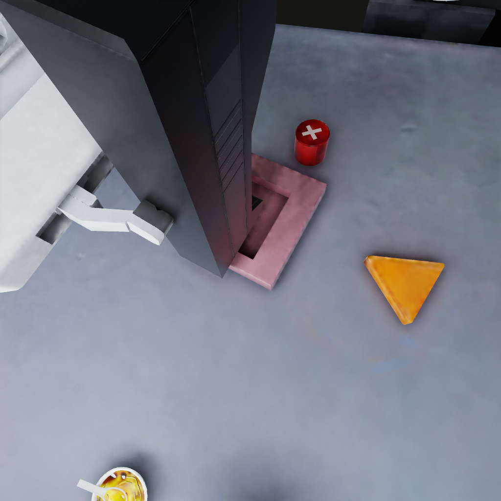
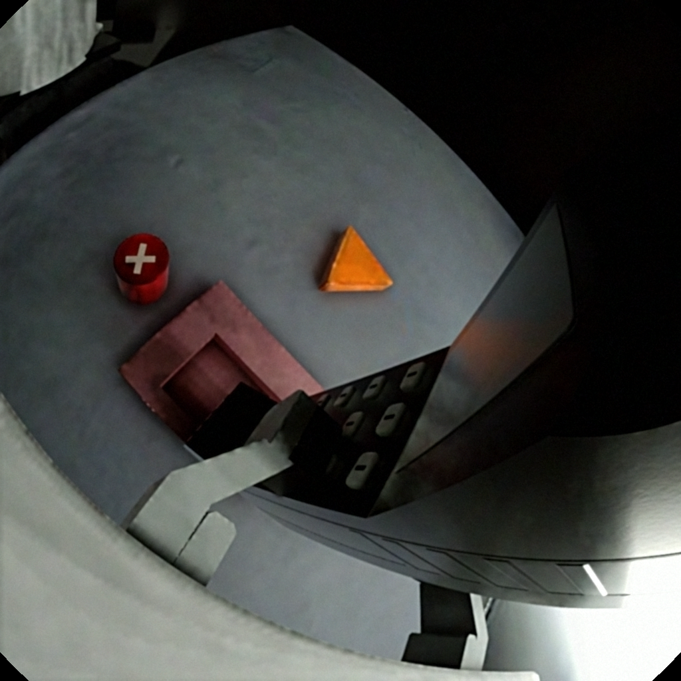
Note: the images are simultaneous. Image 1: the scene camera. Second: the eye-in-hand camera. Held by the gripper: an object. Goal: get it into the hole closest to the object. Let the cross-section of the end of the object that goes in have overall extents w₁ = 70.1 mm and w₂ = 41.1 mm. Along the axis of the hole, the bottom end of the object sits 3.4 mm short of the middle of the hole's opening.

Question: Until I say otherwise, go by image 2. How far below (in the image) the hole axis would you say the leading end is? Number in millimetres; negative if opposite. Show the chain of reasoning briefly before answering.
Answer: Leading end at (257, 460), hole at (234, 406)
Gap along the axis ≈ 3.4 mm
Pushed straight in, it lands at (256, 460)
Its miss has a component of 52.4 px down in the image
Scale that way ≈ 1.84 px/mm
Offset = 52.4 / 1.84 = 28.5 mm
Final answer: 28.5
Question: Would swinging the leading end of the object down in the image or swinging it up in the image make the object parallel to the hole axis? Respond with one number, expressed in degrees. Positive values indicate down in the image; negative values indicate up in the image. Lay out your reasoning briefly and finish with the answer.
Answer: Leading end at (257, 460)
50 mm back along its center line: (297, 463)
If it were straight, that would be at (292, 474)
The difference has a component of 10.1 px up in the image
At about 2.49 px/mm, that's 10.1 / 2.49 = 4.1 mm
Its rear end leans asin(4.1 / 50) = 5° that way, so its leading end points down in the image
Final answer: -5
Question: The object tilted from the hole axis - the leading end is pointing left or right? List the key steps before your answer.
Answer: Leading end at (257, 460)
50 mm back along its center line: (297, 463)
If it were straight, that would be at (292, 474)
The difference has a component of 5.5 px right
At about 2.38 px/mm, that's 5.5 / 2.38 = 2.3 mm
Its rear end leans asin(2.3 / 50) = 3° that way, so its leading end points left
Final answer: Left
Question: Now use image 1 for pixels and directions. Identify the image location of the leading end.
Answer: (222, 232)
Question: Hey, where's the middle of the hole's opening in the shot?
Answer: (251, 214)
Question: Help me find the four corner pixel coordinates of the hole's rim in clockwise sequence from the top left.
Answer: (250, 174), (292, 192), (253, 259), (210, 237)
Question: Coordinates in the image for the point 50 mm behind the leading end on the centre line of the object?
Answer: (215, 207)
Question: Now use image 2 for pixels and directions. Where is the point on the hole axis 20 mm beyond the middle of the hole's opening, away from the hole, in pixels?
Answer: (243, 404)
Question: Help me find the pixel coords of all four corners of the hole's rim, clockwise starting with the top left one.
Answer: (159, 385), (216, 332), (304, 422), (258, 479)
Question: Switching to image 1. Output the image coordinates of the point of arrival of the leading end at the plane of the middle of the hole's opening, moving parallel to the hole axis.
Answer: (222, 234)
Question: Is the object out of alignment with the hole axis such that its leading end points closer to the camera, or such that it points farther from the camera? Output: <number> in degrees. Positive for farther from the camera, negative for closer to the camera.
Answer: 3
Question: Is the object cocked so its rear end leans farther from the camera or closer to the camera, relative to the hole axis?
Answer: Closer
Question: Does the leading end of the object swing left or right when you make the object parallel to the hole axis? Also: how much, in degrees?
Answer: Right, 4°
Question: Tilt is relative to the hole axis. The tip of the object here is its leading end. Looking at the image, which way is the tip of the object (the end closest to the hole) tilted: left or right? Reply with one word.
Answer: left
